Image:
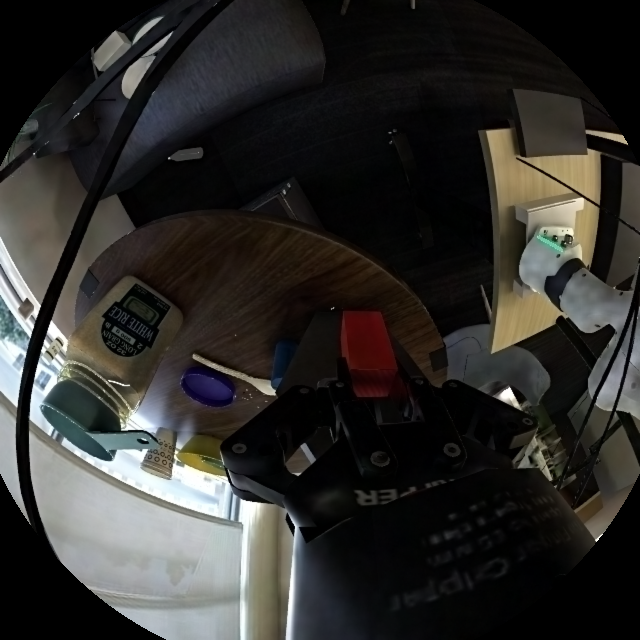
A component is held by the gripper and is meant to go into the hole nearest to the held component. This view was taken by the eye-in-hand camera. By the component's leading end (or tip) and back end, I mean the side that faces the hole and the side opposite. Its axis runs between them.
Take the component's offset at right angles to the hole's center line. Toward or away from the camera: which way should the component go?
Toward the camera
